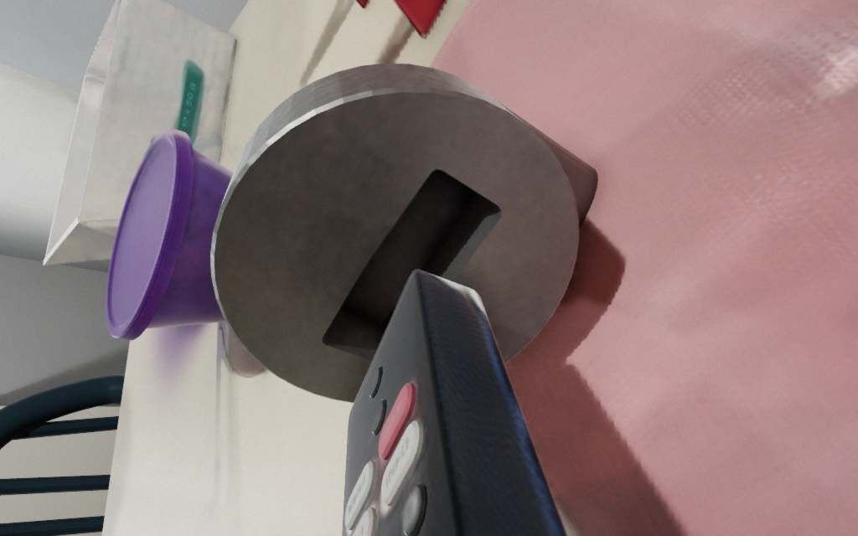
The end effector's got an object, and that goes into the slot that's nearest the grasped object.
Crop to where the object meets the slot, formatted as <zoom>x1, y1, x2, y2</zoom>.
<zoom>180, 26, 690, 536</zoom>
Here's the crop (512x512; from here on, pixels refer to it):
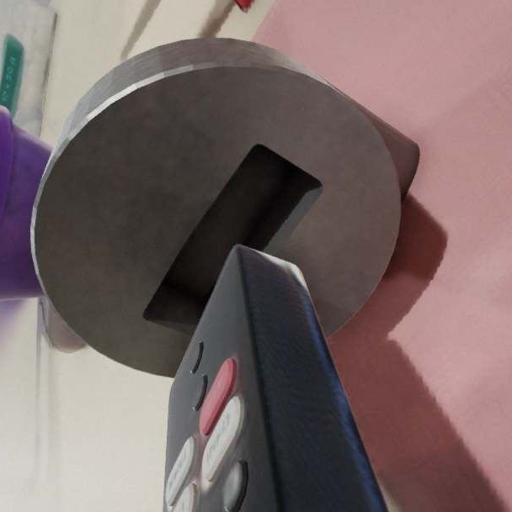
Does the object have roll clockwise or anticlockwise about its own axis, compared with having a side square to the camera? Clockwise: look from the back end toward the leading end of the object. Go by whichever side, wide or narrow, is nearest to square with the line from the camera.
Clockwise
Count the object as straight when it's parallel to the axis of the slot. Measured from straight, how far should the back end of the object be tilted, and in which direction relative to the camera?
4°, away from the camera
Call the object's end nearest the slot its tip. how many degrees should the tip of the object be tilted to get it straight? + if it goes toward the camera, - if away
+4°
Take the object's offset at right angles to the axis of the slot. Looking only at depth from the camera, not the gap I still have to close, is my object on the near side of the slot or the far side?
It's on the far side.
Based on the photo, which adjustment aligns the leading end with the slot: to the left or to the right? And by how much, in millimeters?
Right, 3.8 mm
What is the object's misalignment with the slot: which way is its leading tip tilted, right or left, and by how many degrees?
Right, 5 degrees
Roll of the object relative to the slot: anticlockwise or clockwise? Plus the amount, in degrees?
Anticlockwise, 11°
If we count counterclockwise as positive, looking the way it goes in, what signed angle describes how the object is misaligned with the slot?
11°
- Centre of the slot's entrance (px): (228,253)
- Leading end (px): (229,327)
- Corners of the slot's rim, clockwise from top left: (253,139), (329,183), (209,341), (136,317)
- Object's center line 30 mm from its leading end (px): (241,443)
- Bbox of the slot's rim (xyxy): [136, 139, 329, 341]
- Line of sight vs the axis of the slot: 35°
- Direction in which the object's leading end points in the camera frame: [-0.10, -0.49, 0.87]
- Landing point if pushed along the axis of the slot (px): (223,303)
